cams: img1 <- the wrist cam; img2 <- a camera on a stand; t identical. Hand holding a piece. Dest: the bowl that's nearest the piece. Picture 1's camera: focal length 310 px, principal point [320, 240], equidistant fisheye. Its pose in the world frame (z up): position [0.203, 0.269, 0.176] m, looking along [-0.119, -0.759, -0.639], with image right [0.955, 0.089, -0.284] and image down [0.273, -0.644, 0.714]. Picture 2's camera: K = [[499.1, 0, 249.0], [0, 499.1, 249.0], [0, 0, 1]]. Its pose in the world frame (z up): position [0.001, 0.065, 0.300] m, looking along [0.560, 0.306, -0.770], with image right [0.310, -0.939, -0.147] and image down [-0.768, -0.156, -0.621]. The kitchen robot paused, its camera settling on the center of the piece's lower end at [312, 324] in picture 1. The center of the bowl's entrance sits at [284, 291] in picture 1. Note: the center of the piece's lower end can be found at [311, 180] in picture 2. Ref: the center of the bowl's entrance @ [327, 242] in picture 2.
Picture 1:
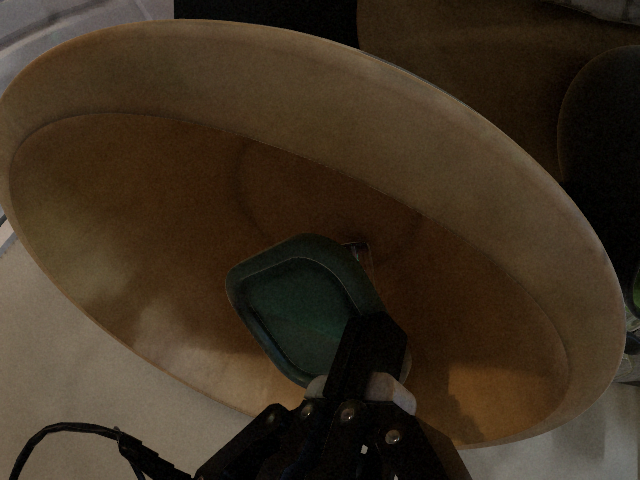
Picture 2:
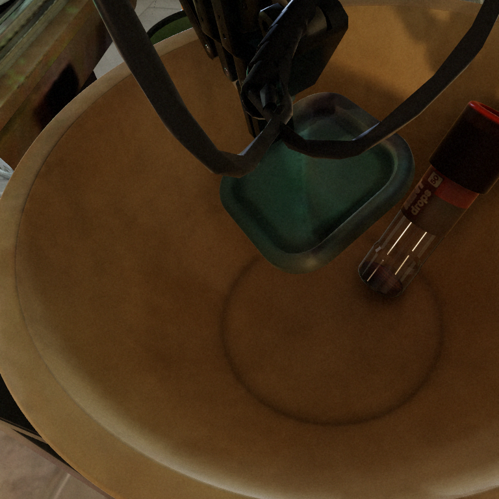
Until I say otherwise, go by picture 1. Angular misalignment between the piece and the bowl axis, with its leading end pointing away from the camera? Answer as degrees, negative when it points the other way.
12
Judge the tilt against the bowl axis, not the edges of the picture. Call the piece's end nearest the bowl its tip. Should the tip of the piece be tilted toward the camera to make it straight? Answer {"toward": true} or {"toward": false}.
{"toward": true}
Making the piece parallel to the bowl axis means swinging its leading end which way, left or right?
Left
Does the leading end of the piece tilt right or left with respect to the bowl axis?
Right
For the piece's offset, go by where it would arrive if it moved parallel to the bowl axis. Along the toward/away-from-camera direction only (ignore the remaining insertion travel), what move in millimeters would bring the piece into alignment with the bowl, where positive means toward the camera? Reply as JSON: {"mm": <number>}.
{"mm": -17}
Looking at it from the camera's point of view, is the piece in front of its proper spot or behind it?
front
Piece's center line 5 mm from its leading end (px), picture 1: [307, 330]
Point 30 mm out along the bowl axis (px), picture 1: [265, 334]
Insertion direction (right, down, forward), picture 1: [0.28, -0.71, 0.64]
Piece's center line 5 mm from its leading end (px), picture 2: [307, 175]
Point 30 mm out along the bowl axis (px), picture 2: [325, 203]
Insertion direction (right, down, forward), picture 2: [0.15, 0.62, 0.77]
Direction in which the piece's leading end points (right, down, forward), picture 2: [0.45, 0.41, 0.79]
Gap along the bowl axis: 21 mm
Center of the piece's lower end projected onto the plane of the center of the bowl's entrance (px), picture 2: [313, 207]
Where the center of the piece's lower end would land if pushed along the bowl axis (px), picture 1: [324, 291]
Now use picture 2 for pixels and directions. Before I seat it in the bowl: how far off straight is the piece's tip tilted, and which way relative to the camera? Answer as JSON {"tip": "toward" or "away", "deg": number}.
{"tip": "away", "deg": 12}
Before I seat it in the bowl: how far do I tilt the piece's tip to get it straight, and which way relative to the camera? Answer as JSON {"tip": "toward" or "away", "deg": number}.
{"tip": "toward", "deg": 12}
